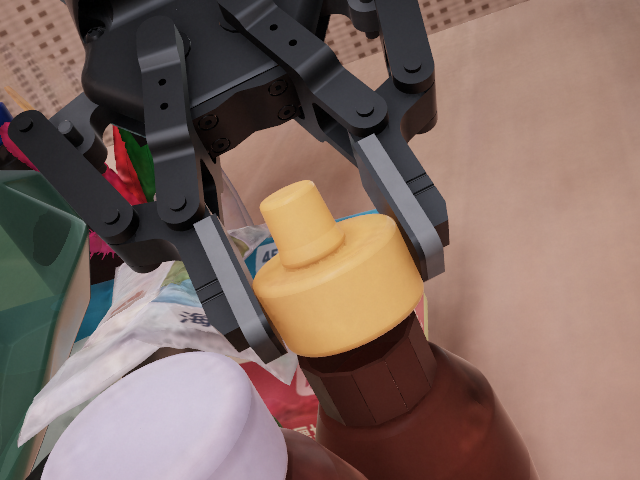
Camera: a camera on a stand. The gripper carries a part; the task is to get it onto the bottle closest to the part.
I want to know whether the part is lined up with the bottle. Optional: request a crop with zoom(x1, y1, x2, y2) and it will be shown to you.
zoom(140, 130, 460, 450)
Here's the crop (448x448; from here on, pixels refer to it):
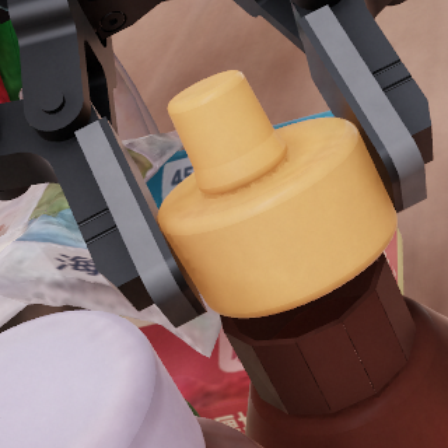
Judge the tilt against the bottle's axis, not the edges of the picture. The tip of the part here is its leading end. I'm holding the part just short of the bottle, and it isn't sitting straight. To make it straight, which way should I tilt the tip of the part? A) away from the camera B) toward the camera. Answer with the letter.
A
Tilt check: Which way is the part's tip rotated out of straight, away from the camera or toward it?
The tip is rotated 12° toward the camera.
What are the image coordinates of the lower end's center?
[302, 260]
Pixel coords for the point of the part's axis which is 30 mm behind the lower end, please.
[236, 123]
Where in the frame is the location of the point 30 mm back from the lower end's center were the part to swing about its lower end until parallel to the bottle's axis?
[241, 133]
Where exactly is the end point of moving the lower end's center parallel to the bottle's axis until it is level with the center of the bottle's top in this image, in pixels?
[313, 283]
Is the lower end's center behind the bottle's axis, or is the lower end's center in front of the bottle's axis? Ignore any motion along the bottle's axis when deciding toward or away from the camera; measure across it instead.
In front
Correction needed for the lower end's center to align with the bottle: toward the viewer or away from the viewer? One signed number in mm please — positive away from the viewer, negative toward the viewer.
+3
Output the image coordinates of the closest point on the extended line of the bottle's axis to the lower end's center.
[288, 259]
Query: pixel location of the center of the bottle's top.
[299, 281]
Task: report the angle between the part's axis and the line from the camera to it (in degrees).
68 degrees
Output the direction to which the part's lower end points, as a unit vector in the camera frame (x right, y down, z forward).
[0.42, 0.87, 0.26]
